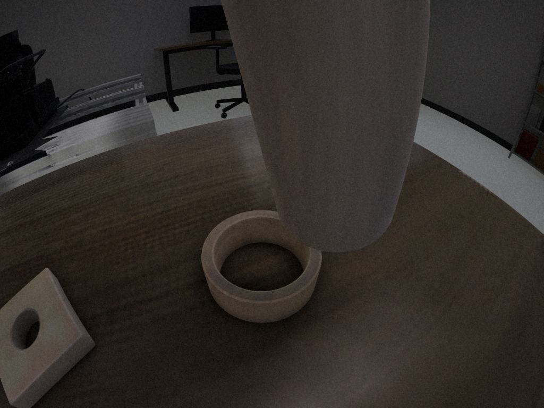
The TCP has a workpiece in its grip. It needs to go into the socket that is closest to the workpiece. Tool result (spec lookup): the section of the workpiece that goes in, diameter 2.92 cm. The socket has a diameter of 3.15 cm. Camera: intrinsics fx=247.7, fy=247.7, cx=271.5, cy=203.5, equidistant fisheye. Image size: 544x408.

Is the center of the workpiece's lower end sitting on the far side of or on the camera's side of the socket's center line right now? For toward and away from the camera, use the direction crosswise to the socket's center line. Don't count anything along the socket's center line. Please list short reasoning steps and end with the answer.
Bottom at (335, 200), socket at (261, 248)
Gap along the axis ≈ 26.7 mm
Pushed straight in, it lands at (319, 265)
Its miss has a component of 11.1 px towards the camera
Scale that way ≈ 2.39 px/mm
Offset = 11.1 / 2.39 = 4.6 mm
So: camera's side

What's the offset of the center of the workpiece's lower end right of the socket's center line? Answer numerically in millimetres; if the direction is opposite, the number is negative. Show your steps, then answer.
Bottom at (335, 200), socket at (261, 248)
Gap along the axis ≈ 26.7 mm
Pushed straight in, it lands at (319, 265)
Its miss has a component of 59.9 px right
Scale that way ≈ 3.07 px/mm
Offset = 59.9 / 3.07 = 19.5 mm
So: 19.5

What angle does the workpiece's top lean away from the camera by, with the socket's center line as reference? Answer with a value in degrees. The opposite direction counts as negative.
-12

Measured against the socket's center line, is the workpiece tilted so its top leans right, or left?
left

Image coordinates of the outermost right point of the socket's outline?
(310, 253)

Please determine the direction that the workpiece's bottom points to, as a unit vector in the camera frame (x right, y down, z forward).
[0.18, 0.64, 0.75]

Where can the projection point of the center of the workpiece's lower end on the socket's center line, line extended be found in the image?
(260, 181)
